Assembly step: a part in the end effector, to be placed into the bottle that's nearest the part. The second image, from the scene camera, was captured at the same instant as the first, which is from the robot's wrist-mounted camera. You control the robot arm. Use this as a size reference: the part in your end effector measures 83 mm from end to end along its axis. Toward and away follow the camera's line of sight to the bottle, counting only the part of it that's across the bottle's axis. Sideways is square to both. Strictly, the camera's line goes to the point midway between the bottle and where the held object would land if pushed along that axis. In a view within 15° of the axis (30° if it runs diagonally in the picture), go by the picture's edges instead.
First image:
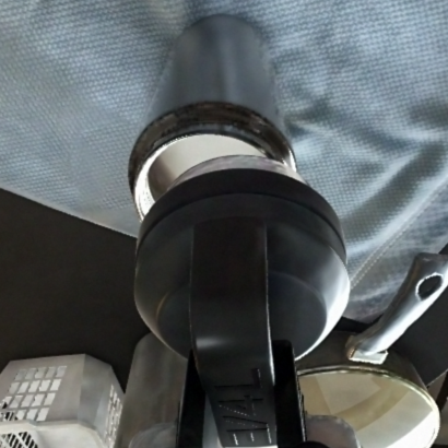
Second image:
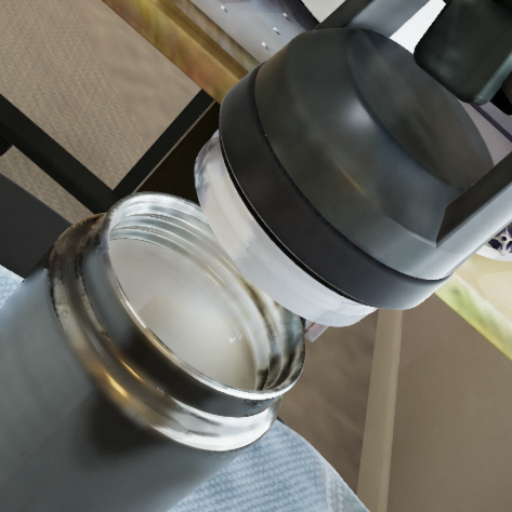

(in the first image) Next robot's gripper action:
Tilt the part's rear end 3 degrees nearer to the camera, pivoting on its leading end. Shift the part 12.8 mm to the left and 6.4 mm further from the camera. Then slide it straight in.
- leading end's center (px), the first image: [239, 223]
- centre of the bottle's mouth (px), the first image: [211, 203]
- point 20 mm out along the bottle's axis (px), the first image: [209, 228]
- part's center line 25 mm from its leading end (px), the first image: [240, 265]
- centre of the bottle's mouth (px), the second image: [210, 287]
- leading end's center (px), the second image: [286, 227]
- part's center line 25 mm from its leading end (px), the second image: [347, 175]
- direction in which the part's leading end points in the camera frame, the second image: [-0.58, 0.56, 0.59]
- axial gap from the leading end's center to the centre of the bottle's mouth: 24.3 mm
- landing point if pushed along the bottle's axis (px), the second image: [234, 276]
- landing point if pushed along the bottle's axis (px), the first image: [238, 192]

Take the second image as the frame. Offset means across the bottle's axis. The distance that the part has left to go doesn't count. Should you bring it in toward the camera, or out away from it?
In toward the camera
